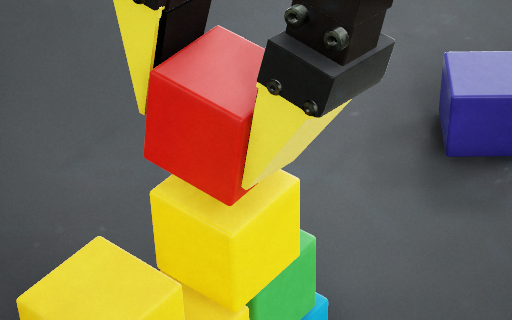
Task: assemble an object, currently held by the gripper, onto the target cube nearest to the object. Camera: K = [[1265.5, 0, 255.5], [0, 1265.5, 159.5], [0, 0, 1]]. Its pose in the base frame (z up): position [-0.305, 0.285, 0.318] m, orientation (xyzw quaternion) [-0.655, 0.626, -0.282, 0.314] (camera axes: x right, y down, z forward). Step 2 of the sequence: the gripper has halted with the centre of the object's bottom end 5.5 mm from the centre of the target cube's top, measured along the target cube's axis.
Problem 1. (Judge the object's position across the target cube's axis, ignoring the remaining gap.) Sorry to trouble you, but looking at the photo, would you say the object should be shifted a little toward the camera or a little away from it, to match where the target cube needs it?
toward
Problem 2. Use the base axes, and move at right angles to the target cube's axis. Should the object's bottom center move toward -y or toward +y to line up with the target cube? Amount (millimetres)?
1.9 mm -y
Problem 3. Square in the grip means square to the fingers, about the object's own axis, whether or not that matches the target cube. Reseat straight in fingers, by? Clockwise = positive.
+2°
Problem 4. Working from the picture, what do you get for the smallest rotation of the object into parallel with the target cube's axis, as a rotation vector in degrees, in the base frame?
[-8, 0, 0]
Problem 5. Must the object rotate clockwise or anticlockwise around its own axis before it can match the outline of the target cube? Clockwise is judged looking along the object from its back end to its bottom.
Clockwise
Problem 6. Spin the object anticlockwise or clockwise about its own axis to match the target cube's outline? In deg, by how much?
4 deg clockwise
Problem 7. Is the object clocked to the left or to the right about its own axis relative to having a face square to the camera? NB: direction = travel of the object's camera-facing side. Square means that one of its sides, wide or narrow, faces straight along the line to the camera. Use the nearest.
Left
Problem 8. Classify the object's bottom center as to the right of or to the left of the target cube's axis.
Left
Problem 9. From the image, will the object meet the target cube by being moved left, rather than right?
No
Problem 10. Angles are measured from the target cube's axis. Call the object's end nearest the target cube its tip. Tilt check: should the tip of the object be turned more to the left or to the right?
right
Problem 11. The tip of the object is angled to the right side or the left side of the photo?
It is angled to the left side.
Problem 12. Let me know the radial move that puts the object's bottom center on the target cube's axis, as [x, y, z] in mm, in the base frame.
[-5.2, -1.9, 0.0]
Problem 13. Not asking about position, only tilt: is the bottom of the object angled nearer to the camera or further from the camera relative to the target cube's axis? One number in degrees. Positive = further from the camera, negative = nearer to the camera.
1
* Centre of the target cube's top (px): (224, 184)
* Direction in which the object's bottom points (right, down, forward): [-0.11, 0.76, 0.64]
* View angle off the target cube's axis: 49 deg
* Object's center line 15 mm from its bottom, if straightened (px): (216, 113)
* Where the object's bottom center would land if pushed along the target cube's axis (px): (219, 171)
